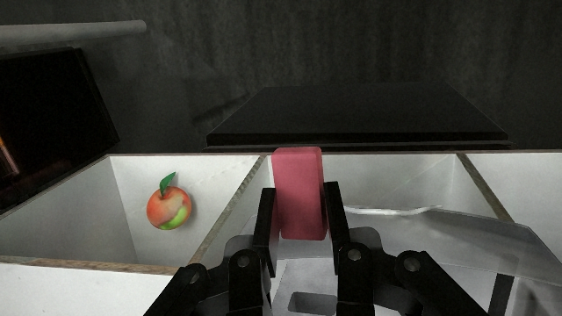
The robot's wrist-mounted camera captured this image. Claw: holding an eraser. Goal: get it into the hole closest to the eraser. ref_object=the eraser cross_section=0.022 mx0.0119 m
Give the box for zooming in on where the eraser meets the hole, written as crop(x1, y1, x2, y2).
crop(180, 76, 420, 316)
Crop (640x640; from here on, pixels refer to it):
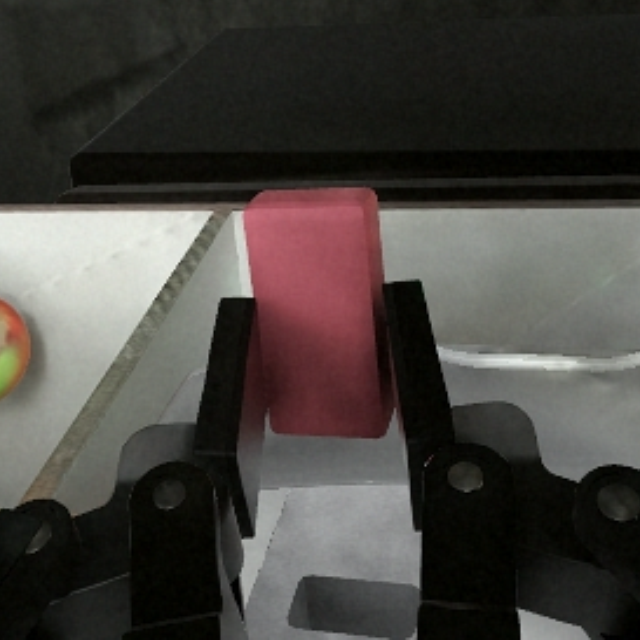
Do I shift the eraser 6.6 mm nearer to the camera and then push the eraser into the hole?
Not yet. Tilt the eraser's tail end 4° nearer to the camera, pivoting on its leading end. Then make that move, and push it straight in.
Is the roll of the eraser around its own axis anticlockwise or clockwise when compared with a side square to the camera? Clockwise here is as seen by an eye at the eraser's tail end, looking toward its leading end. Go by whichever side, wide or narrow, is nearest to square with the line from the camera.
Clockwise
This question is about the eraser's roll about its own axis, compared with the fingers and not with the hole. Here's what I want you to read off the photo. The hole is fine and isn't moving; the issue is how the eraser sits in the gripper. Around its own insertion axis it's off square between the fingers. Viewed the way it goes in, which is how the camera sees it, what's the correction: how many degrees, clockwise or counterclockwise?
12 degrees counterclockwise
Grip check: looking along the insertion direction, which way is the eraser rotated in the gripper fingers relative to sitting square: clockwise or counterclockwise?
Clockwise
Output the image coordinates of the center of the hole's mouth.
(354, 606)
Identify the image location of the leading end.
(333, 424)
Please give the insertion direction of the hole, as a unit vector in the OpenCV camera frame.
[0.11, 0.93, 0.36]
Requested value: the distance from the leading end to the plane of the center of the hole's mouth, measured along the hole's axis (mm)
36.5 mm
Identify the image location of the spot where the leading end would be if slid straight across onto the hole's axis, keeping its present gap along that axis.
(337, 445)
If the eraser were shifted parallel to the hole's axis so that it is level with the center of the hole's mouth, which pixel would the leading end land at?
(350, 581)
